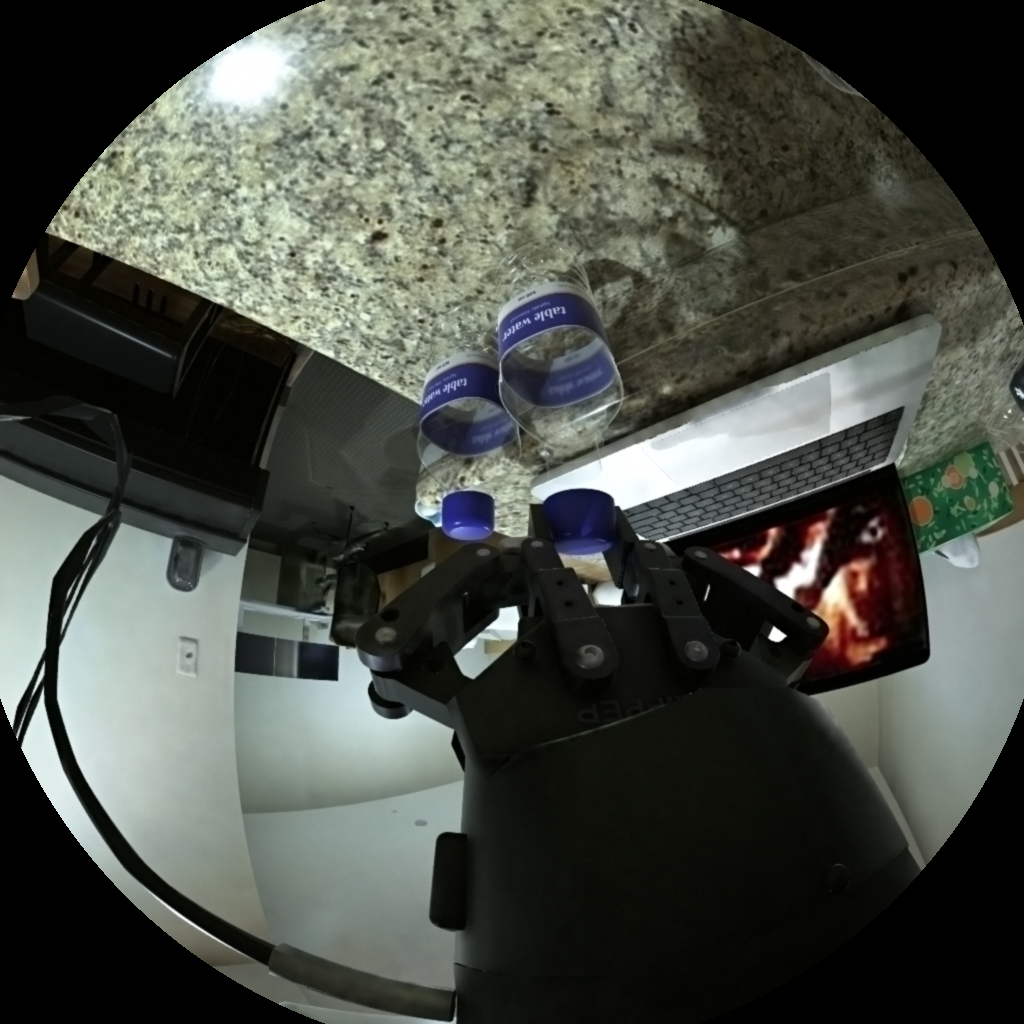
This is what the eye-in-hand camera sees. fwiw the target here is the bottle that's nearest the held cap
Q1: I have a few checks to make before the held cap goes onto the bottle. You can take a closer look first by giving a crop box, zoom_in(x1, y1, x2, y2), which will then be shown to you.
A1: zoom_in(490, 410, 640, 560)
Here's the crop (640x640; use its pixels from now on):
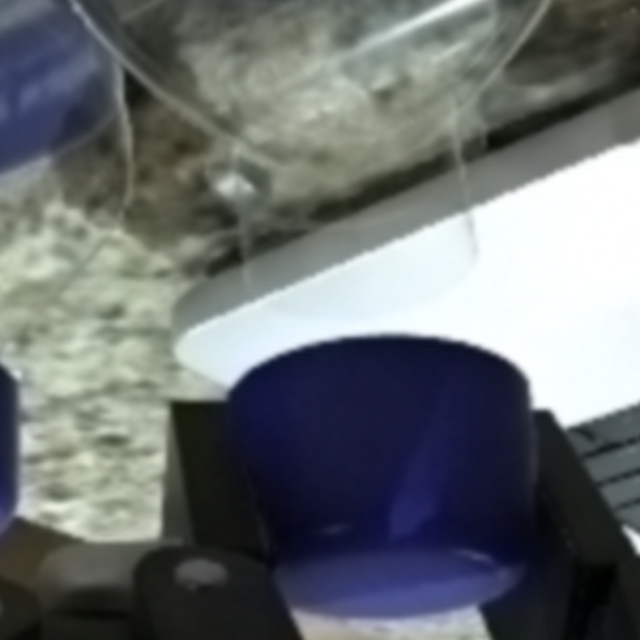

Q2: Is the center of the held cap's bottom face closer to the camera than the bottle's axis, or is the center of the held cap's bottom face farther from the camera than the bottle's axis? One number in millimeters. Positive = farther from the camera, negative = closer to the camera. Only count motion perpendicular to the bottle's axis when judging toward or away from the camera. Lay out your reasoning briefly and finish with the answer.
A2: Leading end at (378, 399), bottle at (361, 267)
Gap along the axis ≈ 16.4 mm
Pushed straight on, it lands at (360, 258)
Its miss has a component of 9.1 px closer to the camera
Scale that way ≈ 4.4 px/mm
Offset = 9.1 / 4.4 = 2.1 mm
=> -2.1

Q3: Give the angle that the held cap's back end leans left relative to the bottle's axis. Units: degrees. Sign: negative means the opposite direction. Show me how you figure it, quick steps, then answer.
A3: Leading end at (378, 399)
20 mm back along its center line: (386, 587)
If it were straight, that would be at (401, 586)
The difference has a component of 14.5 px left
At about 10.2 px/mm, that's 14.5 / 10.2 = 1.4 mm
Its back end leans asin(1.4 / 20) = 4° that way, so its leading end points right
=> 4

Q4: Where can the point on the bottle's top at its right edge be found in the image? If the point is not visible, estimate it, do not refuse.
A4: (479, 252)

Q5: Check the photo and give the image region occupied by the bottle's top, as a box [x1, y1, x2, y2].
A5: [245, 207, 476, 320]

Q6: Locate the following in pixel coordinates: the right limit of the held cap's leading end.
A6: (530, 390)

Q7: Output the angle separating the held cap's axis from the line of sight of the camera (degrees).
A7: 66°

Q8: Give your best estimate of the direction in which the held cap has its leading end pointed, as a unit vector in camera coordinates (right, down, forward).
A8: [0.03, -0.92, 0.38]

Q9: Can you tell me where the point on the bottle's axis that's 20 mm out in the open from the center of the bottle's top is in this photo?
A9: (383, 439)

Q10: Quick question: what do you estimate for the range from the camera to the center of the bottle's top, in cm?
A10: 17.3 cm
